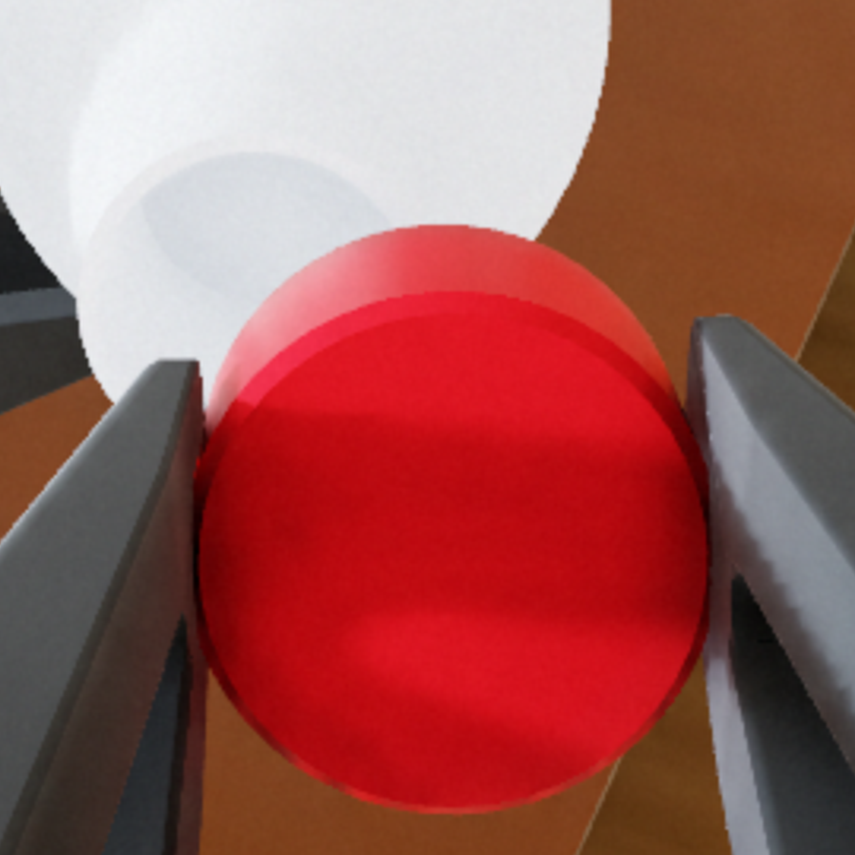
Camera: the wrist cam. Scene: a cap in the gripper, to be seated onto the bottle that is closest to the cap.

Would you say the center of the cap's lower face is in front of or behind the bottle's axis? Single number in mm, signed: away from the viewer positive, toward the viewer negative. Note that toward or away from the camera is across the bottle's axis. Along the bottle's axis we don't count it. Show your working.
Leading end at (442, 459), bottle at (255, 304)
Gap along the axis ≈ 10.1 mm
Pushed straight on, it lands at (434, 392)
Its miss has a component of 89.4 px away from the viewer
Scale that way ≈ 13.63 px/mm
Offset = 89.4 / 13.63 = 6.6 mm
Answer: 6.6
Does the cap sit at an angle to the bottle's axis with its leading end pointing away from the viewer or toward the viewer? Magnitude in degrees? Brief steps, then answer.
If it were straight, the cap would be seen about 26° from end-on
It's seen about 21° from end-on
Its rear end leans 26 - 21 = 5° toward the viewer, so its leading end points away from the viewer
Answer: away, 5°
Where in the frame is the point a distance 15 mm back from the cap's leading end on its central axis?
(452, 560)
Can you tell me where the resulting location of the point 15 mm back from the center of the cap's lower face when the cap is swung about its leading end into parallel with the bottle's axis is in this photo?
(456, 582)
